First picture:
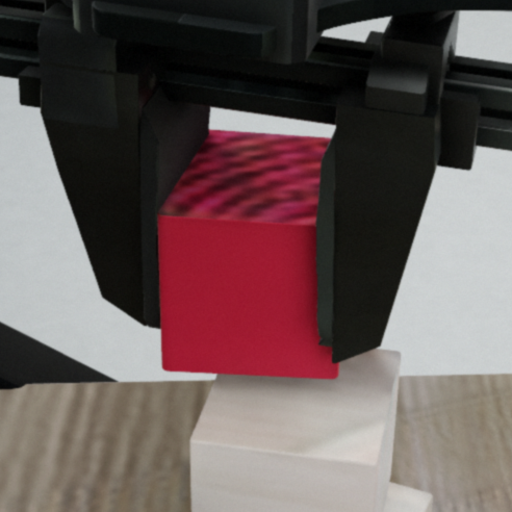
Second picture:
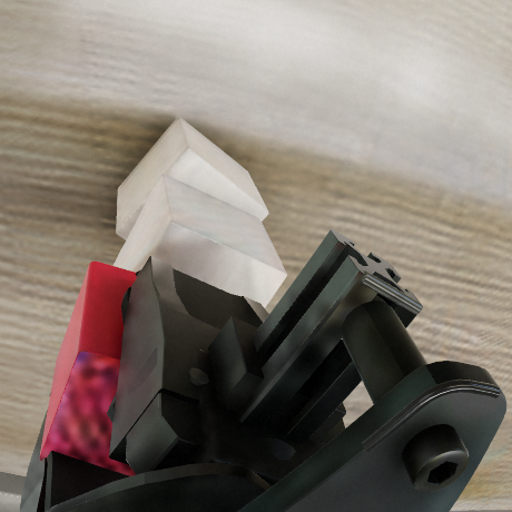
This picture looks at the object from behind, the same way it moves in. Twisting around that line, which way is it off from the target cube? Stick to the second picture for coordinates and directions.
Counterclockwise.
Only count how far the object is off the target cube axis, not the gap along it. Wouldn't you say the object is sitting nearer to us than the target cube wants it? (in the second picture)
No
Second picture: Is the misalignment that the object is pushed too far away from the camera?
Yes
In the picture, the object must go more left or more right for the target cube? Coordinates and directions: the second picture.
More right
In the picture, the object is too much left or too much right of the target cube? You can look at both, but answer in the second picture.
Too much left
